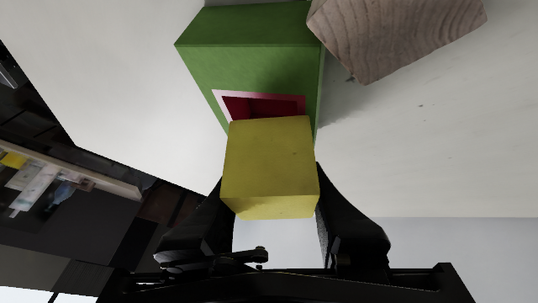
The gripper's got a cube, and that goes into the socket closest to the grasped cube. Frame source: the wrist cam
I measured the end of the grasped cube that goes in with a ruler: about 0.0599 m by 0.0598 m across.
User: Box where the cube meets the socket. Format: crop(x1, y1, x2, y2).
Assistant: crop(190, 50, 360, 220)
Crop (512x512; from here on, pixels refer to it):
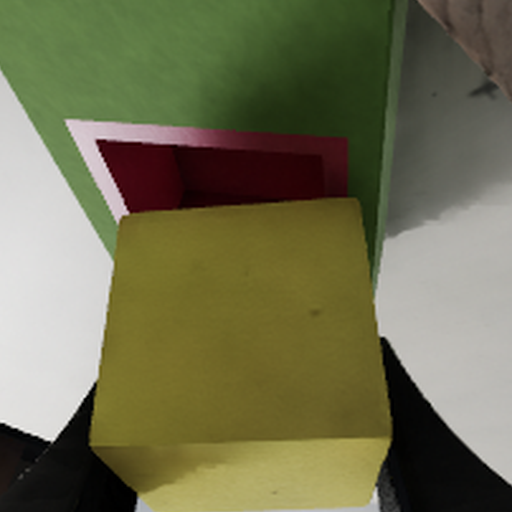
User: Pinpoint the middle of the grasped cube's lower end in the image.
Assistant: (247, 273)
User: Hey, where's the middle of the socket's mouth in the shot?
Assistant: (222, 222)
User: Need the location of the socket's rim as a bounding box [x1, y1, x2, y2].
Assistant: [92, 138, 328, 290]
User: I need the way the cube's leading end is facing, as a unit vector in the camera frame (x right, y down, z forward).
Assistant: [0.00, -0.85, 0.53]
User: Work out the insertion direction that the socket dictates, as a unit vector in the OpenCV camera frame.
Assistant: [0.24, -0.85, 0.46]
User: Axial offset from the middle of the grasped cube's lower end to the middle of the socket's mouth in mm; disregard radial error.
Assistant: 11.6 mm
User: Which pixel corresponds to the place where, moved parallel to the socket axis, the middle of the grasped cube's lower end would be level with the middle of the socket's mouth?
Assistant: (256, 241)
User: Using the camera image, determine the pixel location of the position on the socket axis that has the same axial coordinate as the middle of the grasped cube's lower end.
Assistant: (212, 255)
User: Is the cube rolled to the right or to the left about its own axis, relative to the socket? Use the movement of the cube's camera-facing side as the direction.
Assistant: Right
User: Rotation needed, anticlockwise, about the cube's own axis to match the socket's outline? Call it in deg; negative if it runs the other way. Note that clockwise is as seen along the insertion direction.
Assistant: +2
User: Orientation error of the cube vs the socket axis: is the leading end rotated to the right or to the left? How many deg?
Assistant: Left, 13°
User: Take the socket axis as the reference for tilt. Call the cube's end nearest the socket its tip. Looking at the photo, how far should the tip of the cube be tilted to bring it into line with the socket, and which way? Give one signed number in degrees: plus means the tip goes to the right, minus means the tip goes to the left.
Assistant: 13°
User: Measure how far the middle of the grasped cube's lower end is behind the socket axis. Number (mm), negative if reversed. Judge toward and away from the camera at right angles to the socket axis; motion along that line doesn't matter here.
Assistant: +4.1
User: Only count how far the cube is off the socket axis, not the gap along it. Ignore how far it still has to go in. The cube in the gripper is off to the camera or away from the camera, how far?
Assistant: Away from the camera, 4.1 mm.
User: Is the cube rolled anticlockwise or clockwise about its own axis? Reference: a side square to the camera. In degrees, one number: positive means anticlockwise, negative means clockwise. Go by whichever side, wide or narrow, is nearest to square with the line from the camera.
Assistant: +5
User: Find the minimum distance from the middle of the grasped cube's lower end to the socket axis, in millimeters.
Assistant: 12.0 mm
